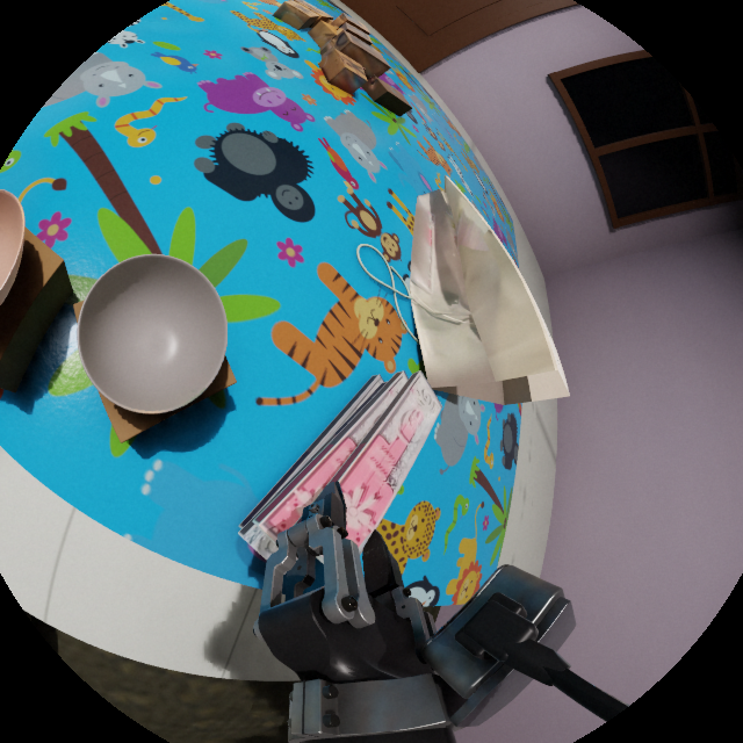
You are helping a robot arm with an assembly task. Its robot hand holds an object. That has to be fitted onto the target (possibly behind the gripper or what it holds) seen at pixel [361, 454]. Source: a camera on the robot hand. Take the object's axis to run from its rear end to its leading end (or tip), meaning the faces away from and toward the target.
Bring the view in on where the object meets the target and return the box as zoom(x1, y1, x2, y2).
zoom(190, 270, 590, 670)
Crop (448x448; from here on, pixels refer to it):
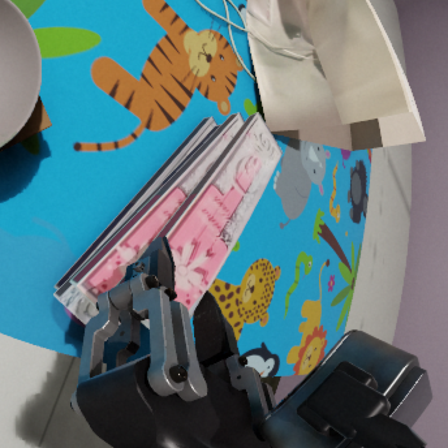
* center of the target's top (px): (192, 206)
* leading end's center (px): (215, 207)
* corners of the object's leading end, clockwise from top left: (248, 115), (273, 155), (161, 341), (109, 292)
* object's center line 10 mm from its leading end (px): (225, 205)
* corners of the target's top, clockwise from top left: (241, 111), (261, 154), (123, 331), (76, 286)
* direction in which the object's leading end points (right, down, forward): [-0.70, 0.33, 0.63]
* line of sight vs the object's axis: 48 degrees
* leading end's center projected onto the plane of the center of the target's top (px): (201, 206)
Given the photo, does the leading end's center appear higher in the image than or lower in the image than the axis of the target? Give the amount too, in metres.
higher, 0.0007 m
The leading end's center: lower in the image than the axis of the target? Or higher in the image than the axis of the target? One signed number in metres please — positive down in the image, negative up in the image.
-0.0007
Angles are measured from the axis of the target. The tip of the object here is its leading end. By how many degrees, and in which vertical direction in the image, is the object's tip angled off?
10° down
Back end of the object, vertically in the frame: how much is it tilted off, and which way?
10°, up
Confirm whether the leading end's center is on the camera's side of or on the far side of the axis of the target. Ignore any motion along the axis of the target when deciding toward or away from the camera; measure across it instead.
far side
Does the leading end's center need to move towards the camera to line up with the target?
yes
